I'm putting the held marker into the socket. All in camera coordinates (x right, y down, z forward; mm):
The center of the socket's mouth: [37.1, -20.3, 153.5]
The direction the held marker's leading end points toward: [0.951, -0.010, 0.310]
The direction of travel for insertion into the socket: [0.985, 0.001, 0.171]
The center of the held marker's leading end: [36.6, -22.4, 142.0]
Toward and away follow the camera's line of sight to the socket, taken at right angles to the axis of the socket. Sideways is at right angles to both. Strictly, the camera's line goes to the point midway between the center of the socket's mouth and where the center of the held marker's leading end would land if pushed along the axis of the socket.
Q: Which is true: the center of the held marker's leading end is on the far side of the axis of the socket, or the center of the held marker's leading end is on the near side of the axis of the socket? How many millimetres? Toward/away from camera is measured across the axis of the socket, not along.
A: Near side, 10.8 mm

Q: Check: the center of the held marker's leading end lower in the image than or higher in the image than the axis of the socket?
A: Higher

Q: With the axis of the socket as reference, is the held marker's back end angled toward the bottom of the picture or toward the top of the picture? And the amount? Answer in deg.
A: Up, 1 degree

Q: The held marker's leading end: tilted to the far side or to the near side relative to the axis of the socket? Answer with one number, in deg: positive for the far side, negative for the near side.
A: +8
